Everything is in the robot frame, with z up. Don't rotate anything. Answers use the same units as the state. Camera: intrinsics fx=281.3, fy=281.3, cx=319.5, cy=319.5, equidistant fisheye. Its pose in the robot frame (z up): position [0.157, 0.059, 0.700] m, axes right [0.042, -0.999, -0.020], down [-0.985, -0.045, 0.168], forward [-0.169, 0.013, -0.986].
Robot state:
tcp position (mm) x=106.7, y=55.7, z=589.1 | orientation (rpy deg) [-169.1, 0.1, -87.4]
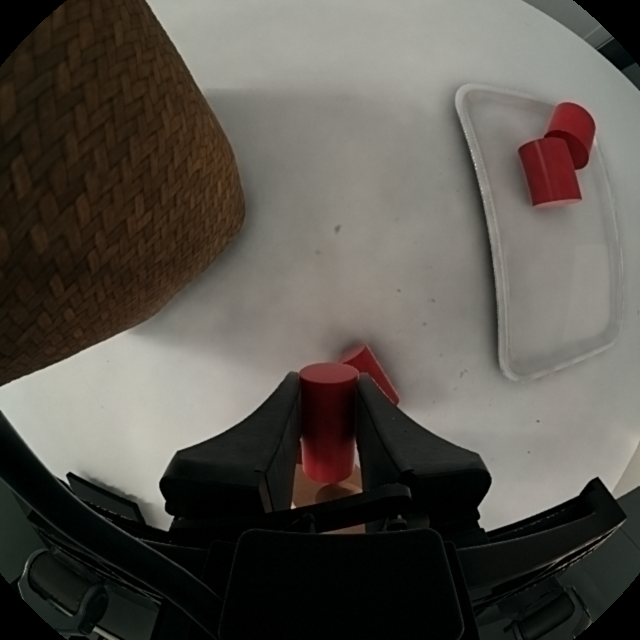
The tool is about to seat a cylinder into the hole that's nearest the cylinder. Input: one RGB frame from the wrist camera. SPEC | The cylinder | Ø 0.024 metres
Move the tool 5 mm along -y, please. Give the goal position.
x=106.7, y=50.7, z=589.1
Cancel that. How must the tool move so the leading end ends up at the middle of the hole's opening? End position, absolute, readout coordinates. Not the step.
x=84.8, y=48.3, z=588.9
